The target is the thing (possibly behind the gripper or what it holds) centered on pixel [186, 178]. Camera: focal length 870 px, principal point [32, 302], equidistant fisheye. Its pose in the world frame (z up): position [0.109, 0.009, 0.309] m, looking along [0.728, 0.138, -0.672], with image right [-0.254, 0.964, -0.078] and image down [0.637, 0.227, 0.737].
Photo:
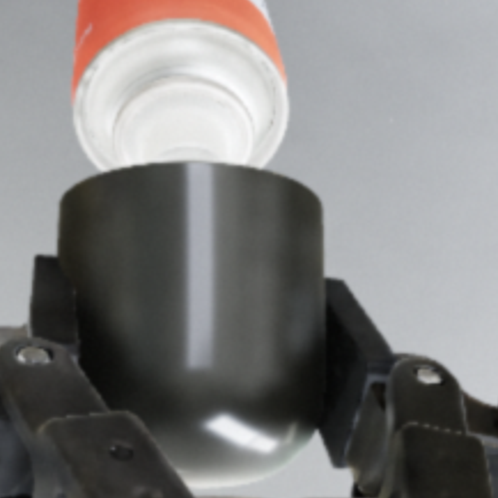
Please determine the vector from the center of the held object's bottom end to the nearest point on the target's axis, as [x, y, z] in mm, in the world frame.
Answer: [3.6, 1.4, 0.0]
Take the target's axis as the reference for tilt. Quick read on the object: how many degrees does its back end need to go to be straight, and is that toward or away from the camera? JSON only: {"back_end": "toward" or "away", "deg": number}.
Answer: {"back_end": "toward", "deg": 28.4}
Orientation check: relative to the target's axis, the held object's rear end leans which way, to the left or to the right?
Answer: Left
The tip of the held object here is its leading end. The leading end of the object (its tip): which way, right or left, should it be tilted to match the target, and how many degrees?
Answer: Left, 4.6°
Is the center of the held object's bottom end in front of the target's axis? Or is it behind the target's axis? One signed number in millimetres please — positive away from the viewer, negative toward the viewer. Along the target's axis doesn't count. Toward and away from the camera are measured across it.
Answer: -3.8
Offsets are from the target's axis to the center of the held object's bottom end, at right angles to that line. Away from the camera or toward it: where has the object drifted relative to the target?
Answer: Toward it
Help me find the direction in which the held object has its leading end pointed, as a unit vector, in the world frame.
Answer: [-0.46, -0.13, -0.88]
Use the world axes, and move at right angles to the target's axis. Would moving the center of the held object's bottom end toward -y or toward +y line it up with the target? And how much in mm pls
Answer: +y, 1.4 mm
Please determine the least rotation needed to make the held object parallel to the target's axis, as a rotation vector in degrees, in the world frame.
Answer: [8, -28, 0]
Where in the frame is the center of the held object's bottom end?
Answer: [190, 212]
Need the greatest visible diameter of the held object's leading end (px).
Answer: 263 px
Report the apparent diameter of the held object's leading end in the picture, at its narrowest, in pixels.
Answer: 91 px
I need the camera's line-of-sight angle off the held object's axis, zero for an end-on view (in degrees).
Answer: 70.1°
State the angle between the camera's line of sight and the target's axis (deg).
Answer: 39.5°
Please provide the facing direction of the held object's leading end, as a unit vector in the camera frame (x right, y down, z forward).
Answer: [0.06, -0.97, 0.23]
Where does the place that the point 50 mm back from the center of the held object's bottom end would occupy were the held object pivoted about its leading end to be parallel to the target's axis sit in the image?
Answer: [204, 423]
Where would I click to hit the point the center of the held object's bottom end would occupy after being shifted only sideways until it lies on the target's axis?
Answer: [190, 226]
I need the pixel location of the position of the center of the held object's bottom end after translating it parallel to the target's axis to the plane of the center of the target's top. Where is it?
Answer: [186, 164]
